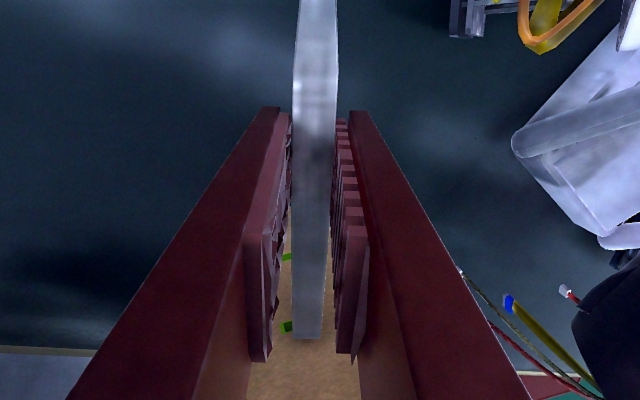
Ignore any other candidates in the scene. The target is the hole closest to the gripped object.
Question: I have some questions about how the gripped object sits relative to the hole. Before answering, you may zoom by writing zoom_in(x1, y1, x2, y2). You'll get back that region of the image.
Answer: zoom_in(240, 220, 380, 360)
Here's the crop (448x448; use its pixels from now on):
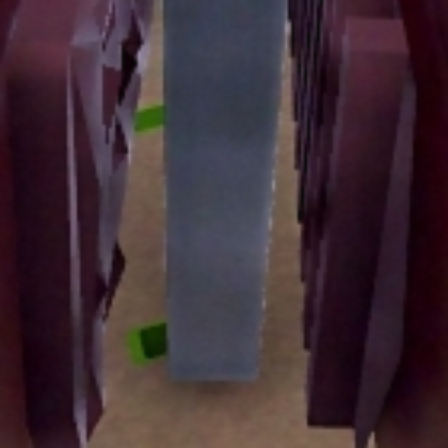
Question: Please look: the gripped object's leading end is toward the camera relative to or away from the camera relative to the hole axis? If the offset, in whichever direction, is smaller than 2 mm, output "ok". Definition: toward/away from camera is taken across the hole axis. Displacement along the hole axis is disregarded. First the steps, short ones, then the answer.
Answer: Leading end at (212, 370), hole at (191, 330)
Gap along the axis ≈ 1.5 mm
Pushed straight in, it lands at (214, 381)
Its miss has a component of 54.6 px toward the camera
Scale that way ≈ 8.45 px/mm
Offset = 54.6 / 8.45 = 6.5 mm
Answer: toward
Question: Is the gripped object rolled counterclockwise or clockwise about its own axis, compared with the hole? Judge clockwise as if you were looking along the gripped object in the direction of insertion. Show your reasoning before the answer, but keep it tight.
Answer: Across its leading end, its midline runs from (167, 370) to (258, 371)
Matched to the hole, that would run from (168, 380) to (256, 361)
So it's rolled about 15° clockwise
Answer: clockwise
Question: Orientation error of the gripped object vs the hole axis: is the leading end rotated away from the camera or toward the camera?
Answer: away
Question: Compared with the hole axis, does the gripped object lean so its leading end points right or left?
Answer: left
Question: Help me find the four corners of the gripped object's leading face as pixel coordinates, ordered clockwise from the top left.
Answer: (167, 361), (257, 362), (258, 380), (166, 379)
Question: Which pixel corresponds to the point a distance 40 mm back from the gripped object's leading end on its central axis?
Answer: (228, 20)
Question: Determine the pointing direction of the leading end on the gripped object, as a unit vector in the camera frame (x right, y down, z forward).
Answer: [-0.05, 0.85, 0.52]
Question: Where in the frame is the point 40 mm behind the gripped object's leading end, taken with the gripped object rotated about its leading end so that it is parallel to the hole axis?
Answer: (150, 17)
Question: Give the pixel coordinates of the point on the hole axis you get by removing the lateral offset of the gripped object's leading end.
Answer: (189, 320)
